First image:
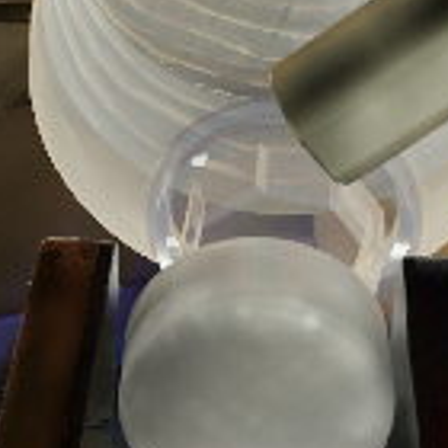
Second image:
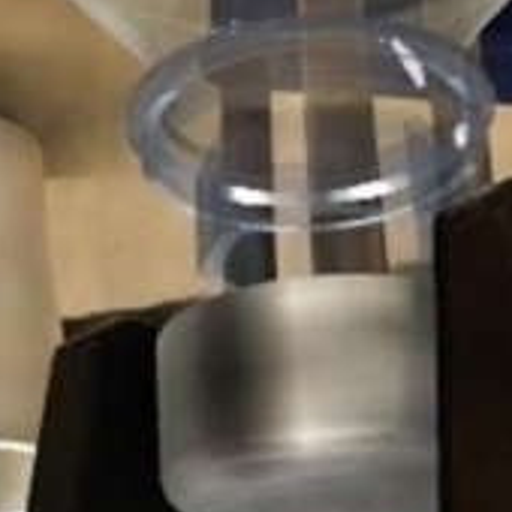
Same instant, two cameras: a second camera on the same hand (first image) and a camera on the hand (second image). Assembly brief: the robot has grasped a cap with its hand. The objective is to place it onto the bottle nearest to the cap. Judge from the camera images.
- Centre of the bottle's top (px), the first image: x=279, y=271
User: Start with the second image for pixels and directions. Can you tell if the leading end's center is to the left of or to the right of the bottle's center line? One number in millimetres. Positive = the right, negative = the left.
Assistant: -0.5
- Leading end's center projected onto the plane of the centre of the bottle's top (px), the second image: x=328, y=242
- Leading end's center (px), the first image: x=256, y=348
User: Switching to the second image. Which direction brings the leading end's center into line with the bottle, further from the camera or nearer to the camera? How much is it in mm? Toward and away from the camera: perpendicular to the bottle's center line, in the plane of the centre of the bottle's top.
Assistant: Further, 4.0 mm
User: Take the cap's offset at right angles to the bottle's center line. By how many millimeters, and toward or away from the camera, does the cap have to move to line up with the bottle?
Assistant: 4.0 mm away from the camera.
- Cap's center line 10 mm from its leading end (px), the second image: x=344, y=478
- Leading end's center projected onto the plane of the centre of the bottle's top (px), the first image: x=259, y=298
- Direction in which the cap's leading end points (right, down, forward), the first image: [0.00, -0.53, 0.85]
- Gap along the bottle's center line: 8.1 mm
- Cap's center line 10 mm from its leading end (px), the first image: x=255, y=414
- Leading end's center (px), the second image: x=336, y=342
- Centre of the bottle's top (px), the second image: x=337, y=262
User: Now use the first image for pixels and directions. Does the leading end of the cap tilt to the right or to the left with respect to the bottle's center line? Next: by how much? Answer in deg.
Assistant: Left, 1 degree
